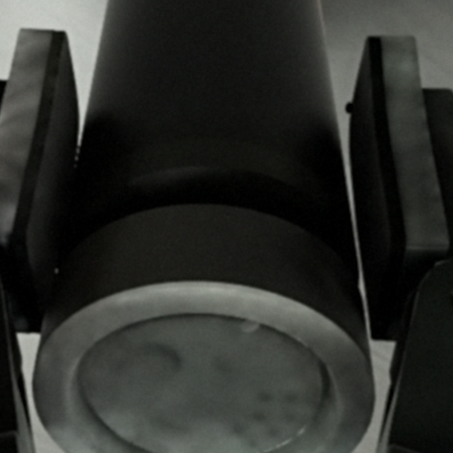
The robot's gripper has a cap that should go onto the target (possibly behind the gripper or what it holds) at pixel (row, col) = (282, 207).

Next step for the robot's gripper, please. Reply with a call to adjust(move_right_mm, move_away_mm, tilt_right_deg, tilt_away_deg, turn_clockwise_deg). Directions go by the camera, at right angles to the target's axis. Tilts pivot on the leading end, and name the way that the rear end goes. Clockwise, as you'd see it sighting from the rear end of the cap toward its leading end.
adjust(0.2, -0.2, 1, -1, 0)
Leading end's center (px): [205, 320]
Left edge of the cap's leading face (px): [48, 315]
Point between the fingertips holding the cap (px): [213, 70]
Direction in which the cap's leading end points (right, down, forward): [0.05, -0.58, 0.81]
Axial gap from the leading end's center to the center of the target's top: 6.4 mm
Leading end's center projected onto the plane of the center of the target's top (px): [205, 283]
